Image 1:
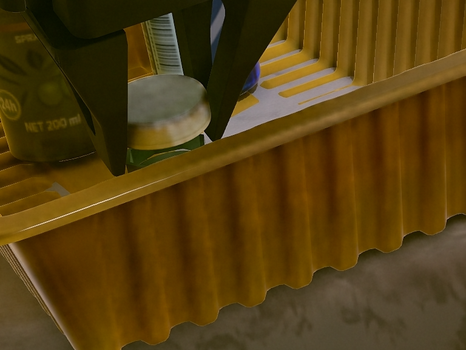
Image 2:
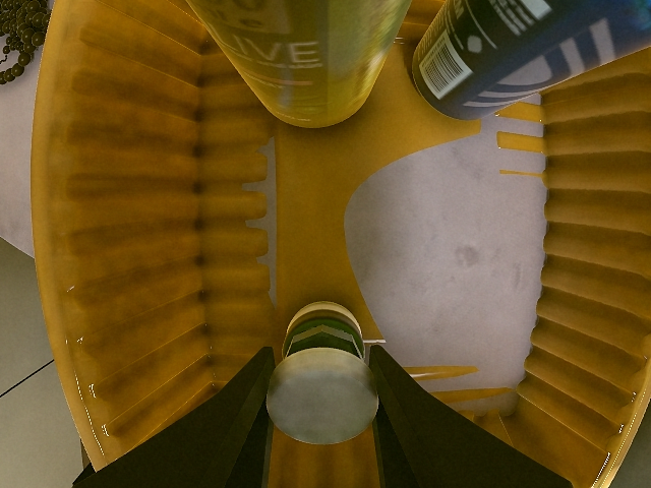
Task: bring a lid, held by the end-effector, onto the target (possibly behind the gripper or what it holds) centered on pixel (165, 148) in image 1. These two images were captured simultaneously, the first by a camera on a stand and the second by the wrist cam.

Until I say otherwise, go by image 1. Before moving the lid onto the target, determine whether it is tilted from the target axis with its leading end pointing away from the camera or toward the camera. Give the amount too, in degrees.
8 deg away
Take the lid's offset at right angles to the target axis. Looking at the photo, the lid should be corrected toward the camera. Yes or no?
No
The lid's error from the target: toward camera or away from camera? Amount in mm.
Toward camera, 2.2 mm.
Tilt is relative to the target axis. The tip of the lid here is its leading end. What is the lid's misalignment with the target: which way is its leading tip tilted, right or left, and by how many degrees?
Left, 3 degrees
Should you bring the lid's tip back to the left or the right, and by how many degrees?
The right, 3°
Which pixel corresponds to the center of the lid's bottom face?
(160, 123)
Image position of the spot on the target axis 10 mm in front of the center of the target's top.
(158, 120)
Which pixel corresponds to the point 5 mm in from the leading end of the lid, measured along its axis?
(157, 109)
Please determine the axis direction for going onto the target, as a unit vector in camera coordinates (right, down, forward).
[0.20, 0.89, 0.41]
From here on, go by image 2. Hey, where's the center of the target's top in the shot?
(323, 369)
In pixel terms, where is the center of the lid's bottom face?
(322, 390)
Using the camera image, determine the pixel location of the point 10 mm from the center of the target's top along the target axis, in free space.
(323, 384)
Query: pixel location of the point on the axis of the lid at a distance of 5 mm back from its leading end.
(322, 401)
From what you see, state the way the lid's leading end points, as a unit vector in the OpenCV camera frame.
[0.00, -0.27, 0.96]
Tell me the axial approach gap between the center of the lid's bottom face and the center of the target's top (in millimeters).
9.7
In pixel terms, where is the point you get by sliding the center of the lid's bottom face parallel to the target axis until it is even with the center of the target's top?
(322, 375)
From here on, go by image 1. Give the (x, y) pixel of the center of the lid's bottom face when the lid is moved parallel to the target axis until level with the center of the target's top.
(166, 150)
